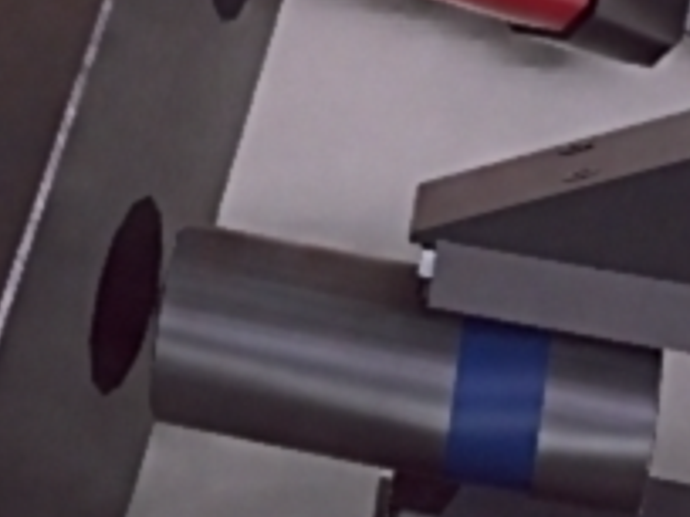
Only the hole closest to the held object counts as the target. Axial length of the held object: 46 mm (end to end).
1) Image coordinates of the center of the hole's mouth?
[127, 295]
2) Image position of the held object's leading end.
[169, 319]
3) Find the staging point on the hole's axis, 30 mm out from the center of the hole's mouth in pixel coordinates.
[417, 371]
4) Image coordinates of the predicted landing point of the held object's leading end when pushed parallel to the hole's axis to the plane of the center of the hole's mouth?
[111, 304]
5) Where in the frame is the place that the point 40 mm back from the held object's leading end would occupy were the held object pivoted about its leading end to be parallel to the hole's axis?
[577, 428]
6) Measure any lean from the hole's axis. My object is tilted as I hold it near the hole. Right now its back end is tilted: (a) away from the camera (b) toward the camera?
a
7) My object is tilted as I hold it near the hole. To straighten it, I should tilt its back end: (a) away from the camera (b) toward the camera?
b
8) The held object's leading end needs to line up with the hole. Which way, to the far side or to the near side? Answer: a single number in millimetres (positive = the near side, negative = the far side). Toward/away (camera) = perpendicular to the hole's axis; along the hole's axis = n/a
-5
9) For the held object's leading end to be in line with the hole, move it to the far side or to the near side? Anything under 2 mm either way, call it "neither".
far side
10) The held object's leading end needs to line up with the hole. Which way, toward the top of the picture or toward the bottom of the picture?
up
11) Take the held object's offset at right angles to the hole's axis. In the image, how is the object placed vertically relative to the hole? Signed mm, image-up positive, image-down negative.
-1 mm
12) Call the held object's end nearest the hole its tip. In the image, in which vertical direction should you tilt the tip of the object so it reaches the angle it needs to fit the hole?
Up
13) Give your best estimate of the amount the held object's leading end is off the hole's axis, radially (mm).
5 mm
